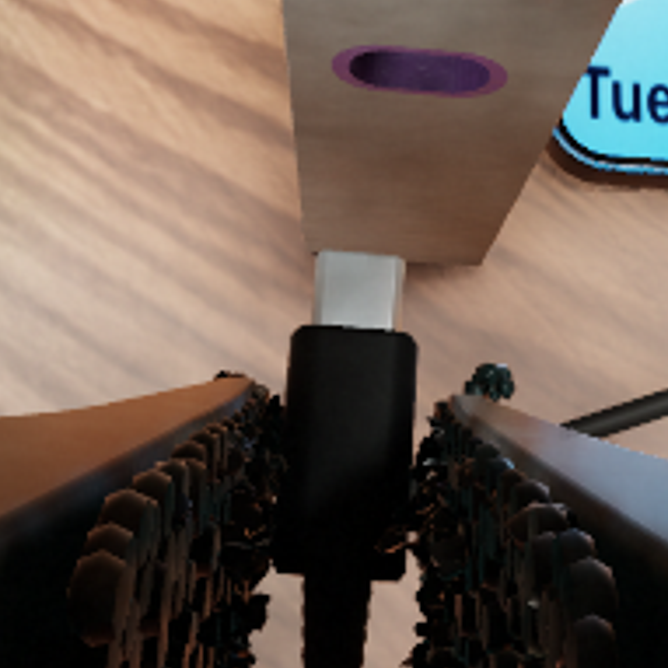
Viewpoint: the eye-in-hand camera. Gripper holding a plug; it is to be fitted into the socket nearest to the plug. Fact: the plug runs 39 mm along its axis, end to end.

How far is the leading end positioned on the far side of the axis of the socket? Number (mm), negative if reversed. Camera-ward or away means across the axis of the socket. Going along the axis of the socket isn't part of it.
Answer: +8.7

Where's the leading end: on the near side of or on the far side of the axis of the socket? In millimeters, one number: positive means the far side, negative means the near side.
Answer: +8.7

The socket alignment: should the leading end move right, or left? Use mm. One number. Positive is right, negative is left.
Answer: +4.1

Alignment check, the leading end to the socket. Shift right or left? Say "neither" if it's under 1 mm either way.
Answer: Right

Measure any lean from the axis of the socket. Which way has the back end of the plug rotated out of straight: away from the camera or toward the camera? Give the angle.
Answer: Toward the camera, 4°

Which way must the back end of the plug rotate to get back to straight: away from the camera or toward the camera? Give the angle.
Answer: Away from the camera, 4°
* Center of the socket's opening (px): (419, 72)
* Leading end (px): (360, 256)
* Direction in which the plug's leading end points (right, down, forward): [0.05, -0.90, 0.44]
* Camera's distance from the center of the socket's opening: 9.7 cm
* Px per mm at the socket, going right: 11.0
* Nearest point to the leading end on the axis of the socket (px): (407, 234)
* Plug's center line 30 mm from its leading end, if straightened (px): (336, 579)
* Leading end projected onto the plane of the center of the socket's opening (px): (373, 105)
